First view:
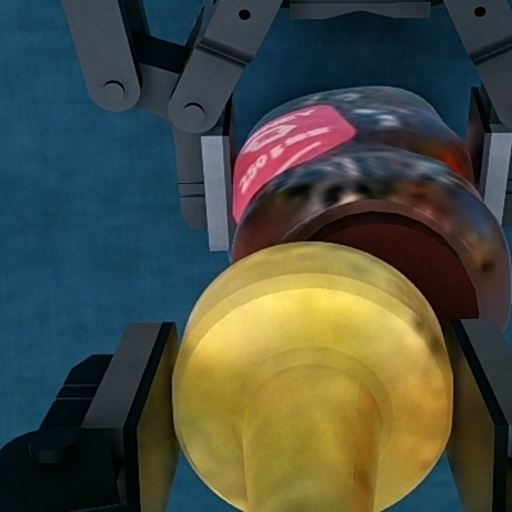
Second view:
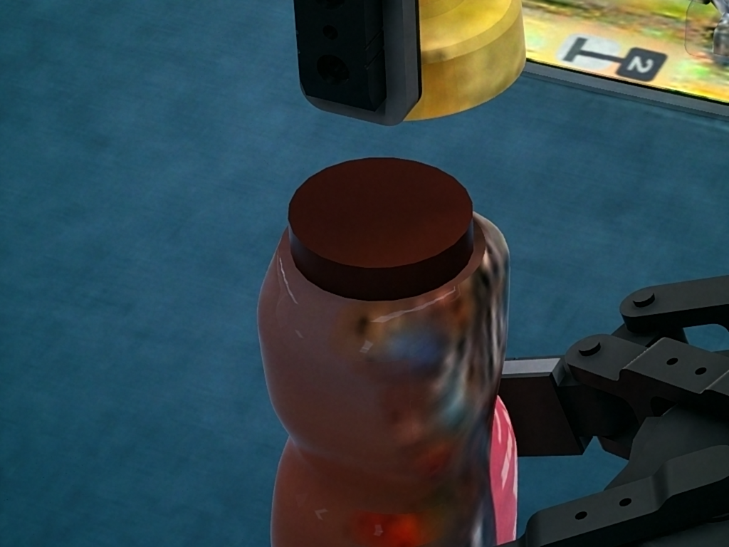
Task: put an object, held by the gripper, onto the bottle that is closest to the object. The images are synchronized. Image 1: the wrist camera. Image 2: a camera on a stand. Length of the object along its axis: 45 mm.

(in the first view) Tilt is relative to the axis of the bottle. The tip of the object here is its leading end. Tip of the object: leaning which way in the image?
Right
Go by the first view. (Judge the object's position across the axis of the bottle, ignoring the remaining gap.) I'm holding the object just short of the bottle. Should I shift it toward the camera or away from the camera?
I should shift it away from the camera.
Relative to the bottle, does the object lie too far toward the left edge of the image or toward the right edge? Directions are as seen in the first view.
It lies too far toward the left edge.
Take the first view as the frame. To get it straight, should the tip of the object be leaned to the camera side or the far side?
Lean it 4° to the far side.
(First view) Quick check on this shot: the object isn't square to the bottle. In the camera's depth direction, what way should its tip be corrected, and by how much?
Away from the camera, 4°
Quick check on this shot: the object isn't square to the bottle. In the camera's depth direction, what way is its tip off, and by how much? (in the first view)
Toward the camera, 4°
